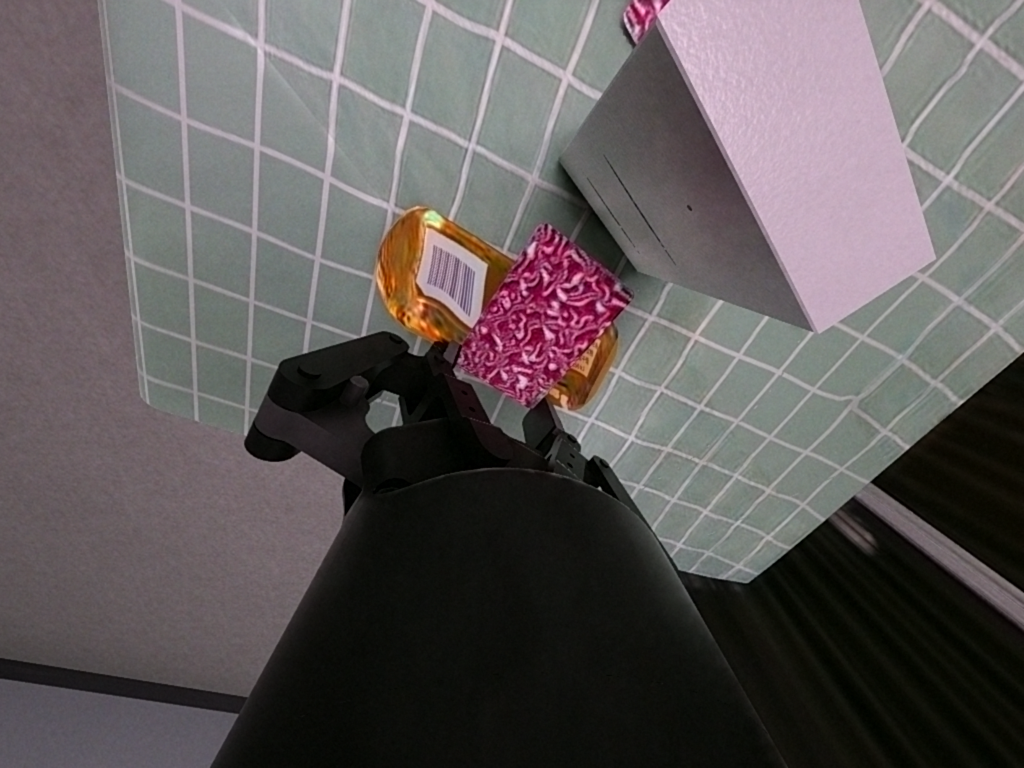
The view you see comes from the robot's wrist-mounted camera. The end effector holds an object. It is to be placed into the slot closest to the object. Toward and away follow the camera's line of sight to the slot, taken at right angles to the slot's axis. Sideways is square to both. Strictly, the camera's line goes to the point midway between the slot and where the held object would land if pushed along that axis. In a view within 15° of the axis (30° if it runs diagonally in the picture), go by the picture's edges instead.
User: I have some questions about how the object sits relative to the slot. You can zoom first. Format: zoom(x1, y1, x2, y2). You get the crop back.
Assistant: zoom(380, 70, 740, 430)
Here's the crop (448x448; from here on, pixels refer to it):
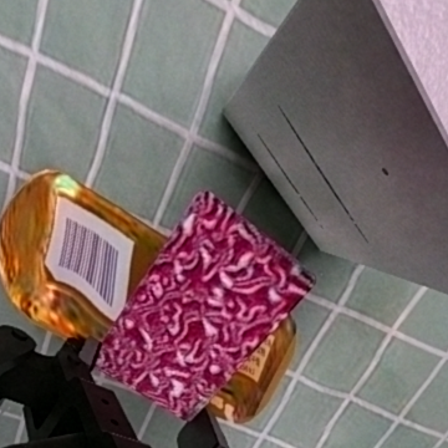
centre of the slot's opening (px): [324, 178]
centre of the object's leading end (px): [264, 234]
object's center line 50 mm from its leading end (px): [185, 336]
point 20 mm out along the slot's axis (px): [277, 221]
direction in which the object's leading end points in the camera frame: [0.55, -0.69, -0.47]
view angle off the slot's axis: 74°
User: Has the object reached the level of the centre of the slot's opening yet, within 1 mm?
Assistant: no
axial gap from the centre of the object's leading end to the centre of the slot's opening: 25.7 mm
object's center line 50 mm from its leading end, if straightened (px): [164, 324]
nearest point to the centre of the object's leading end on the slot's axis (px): [264, 233]
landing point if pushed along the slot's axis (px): [324, 180]
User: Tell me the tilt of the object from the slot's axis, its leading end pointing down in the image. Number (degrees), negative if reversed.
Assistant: -11
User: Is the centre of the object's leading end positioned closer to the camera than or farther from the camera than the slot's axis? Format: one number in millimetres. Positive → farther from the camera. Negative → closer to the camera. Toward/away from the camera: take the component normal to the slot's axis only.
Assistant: 1.9
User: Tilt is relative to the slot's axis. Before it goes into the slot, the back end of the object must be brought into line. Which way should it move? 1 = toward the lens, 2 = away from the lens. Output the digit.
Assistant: 1
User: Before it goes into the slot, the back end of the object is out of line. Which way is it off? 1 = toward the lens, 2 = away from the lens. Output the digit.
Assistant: 2
